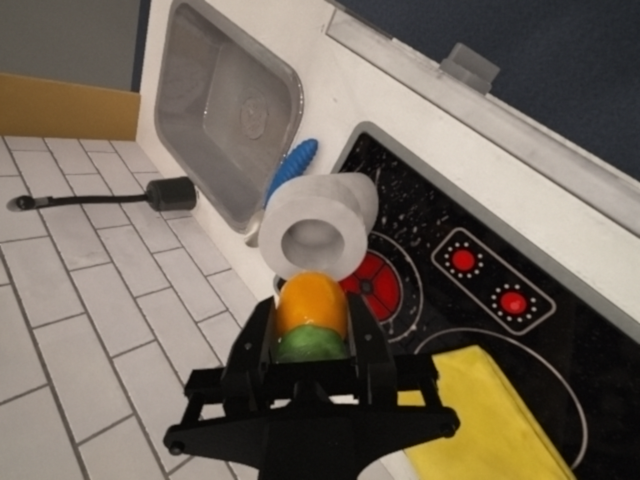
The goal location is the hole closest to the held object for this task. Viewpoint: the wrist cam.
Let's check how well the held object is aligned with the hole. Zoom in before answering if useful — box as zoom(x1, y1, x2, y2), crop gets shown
zoom(190, 140, 440, 390)
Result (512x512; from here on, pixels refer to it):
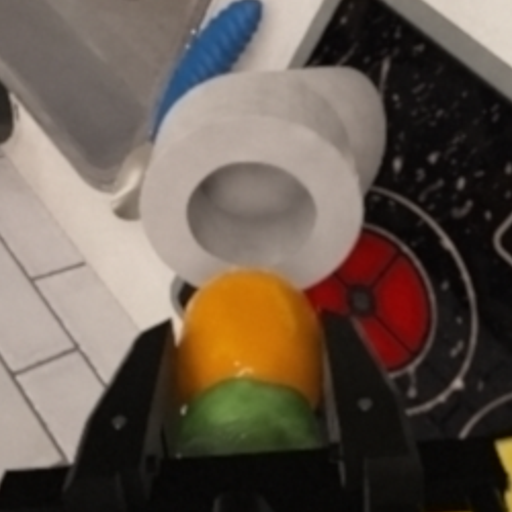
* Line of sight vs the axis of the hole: 35°
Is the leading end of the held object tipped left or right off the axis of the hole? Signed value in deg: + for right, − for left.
-1
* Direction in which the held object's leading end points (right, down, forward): [-0.01, -0.67, 0.74]
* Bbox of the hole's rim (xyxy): [186, 161, 316, 267]
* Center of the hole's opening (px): (251, 216)
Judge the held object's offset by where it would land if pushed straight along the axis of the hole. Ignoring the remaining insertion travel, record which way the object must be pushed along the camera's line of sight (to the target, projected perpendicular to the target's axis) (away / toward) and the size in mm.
Toward, 10.1 mm
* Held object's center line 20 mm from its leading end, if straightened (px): (249, 353)
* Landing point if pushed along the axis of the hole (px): (252, 242)
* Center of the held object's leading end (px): (251, 301)
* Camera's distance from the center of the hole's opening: 20.3 cm
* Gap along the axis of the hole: 27.5 mm
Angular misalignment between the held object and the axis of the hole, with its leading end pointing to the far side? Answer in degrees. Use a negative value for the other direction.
-8
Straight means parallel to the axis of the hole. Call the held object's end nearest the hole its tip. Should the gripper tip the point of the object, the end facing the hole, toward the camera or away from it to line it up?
Away from it
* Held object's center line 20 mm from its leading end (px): (250, 360)
